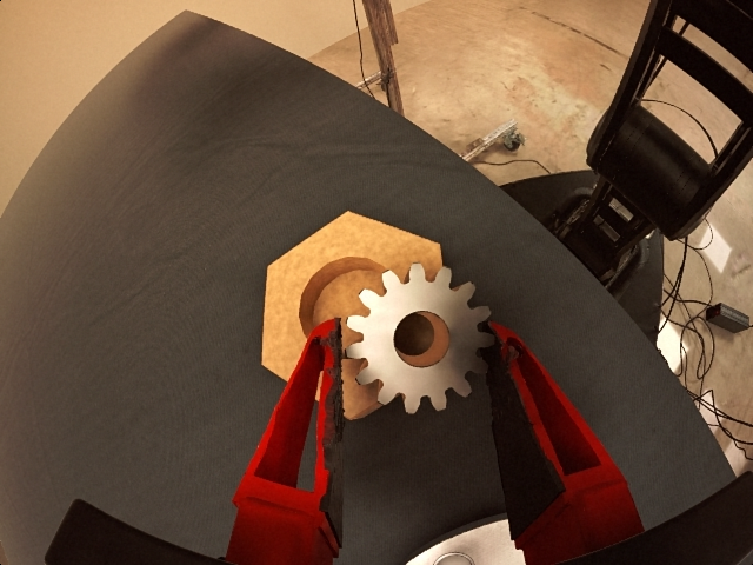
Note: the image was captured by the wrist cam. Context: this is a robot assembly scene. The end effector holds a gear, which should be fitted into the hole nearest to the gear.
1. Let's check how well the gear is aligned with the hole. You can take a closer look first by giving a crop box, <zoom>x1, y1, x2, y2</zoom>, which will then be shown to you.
<zoom>270, 190, 620, 540</zoom>
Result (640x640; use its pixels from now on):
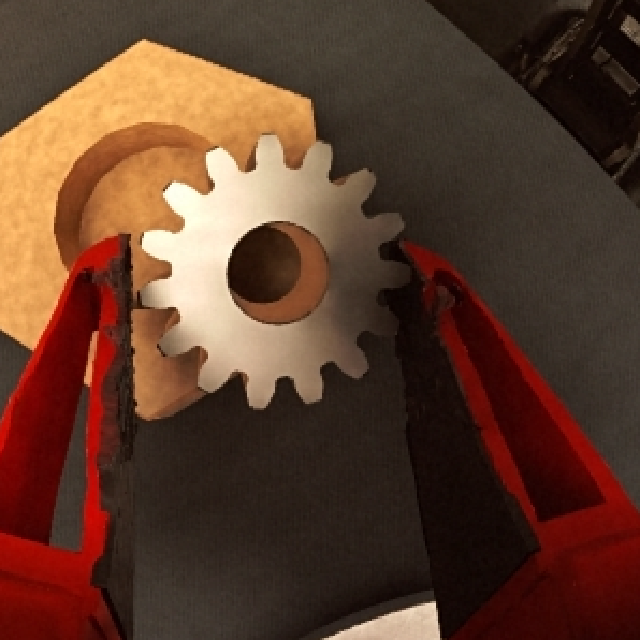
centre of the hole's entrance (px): (143, 212)
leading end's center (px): (262, 264)
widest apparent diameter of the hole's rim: 195 px
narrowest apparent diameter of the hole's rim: 178 px
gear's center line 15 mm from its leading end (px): (270, 269)
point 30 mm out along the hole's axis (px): (93, 165)
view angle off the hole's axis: 23°
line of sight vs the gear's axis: 6°
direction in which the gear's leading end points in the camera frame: [0.02, 0.11, 0.99]
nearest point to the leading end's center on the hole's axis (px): (132, 201)
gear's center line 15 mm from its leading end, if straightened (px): (253, 248)
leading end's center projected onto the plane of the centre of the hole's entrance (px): (266, 271)
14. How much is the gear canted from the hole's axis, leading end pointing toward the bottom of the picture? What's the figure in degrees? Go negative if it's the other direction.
-14
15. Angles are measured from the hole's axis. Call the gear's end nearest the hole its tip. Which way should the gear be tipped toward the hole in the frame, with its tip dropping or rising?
dropping
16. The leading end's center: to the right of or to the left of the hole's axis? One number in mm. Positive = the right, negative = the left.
26.4
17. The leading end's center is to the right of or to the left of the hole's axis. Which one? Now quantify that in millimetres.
26.4 mm right
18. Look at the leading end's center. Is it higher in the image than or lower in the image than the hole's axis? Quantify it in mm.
14.2 mm lower
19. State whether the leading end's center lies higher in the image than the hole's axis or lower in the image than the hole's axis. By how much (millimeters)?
14.2 mm lower
